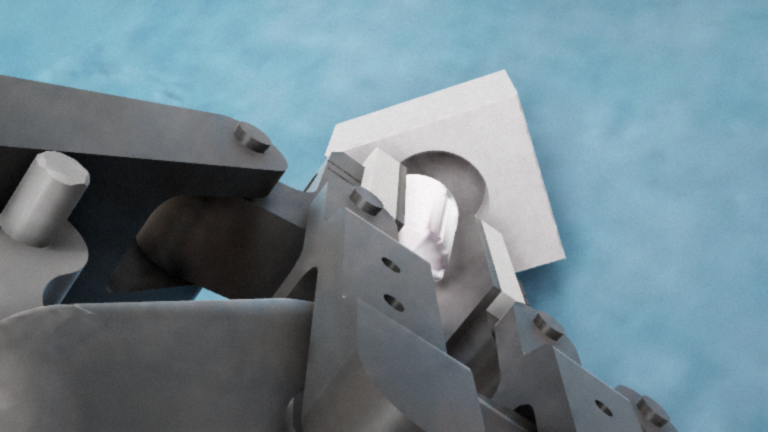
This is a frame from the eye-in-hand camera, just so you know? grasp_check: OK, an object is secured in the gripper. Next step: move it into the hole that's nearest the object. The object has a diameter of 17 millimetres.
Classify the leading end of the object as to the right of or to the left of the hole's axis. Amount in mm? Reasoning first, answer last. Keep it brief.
Leading end at (415, 212), hole at (434, 202)
Gap along the axis ≈ 5.2 mm
Pushed straight in, it lands at (415, 204)
Its miss has a component of 19.6 px to the left
Scale that way ≈ 4.91 px/mm
Offset = 19.6 / 4.91 = 4.0 mm
So: 4.0 mm left
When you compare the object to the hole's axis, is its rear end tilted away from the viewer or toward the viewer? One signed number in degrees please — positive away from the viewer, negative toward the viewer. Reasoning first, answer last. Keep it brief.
If it were straight, the object would be seen about 20° from end-on
It's seen about 29° from end-on
Its rear end leans 29 - 20 = 9° away from the viewer, so its leading end points toward the viewer
So: 9
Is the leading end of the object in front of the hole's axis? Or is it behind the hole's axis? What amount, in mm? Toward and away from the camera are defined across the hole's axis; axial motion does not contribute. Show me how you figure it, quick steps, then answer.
Leading end at (415, 212), hole at (434, 202)
Gap along the axis ≈ 5.2 mm
Pushed straight in, it lands at (415, 204)
Its miss has a component of 0.7 px away from the viewer
Scale that way ≈ 4.64 px/mm
Offset = 0.7 / 4.64 = 0.2 mm
So: 0.2 mm behind
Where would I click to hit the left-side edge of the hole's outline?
(380, 204)
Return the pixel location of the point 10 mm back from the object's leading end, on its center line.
(409, 238)
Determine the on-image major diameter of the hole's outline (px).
109
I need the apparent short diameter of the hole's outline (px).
102
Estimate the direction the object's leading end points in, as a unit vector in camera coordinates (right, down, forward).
[0.13, -0.48, 0.87]
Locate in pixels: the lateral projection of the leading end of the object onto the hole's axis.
(435, 211)
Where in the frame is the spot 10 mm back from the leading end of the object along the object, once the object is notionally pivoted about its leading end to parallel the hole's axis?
(415, 230)
